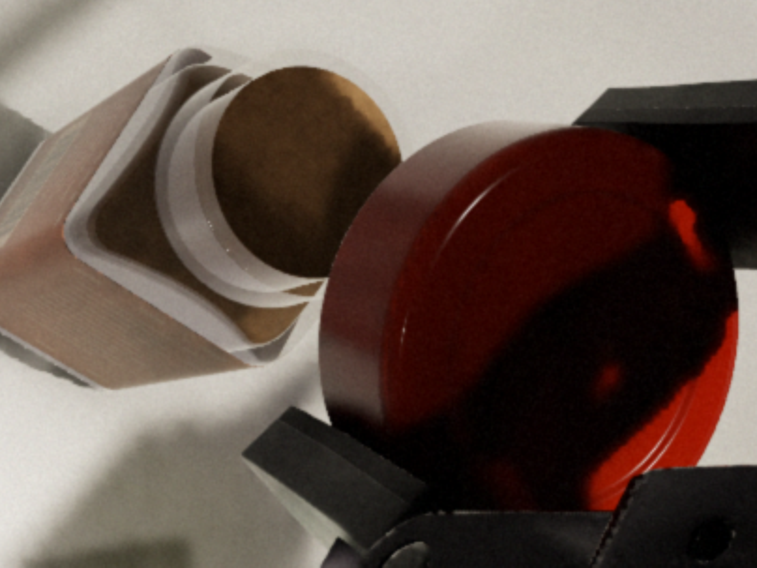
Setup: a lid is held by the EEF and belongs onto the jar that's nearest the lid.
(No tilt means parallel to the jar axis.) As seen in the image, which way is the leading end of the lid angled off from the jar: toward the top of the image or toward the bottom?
top
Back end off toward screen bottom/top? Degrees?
Toward screen bottom, 14°
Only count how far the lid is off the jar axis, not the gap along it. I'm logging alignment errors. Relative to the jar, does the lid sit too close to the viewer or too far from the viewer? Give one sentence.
It sits too close to the viewer.
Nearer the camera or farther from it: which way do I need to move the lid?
Farther from it.
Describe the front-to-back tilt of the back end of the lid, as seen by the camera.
Leaning toward the camera
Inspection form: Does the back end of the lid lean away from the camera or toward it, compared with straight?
The back end leans 8° toward the camera.
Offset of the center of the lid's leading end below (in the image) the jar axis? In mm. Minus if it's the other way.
25.0
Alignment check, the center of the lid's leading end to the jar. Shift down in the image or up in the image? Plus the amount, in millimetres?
25.0 mm up
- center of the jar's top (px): (313, 170)
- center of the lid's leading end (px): (502, 322)
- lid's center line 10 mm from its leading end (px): (554, 339)
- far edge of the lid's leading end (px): (658, 273)
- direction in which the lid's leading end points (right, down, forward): [-0.55, -0.04, 0.83]
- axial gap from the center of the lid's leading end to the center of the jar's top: 55.6 mm
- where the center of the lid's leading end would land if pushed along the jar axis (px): (270, 360)
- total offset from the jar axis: 29.2 mm
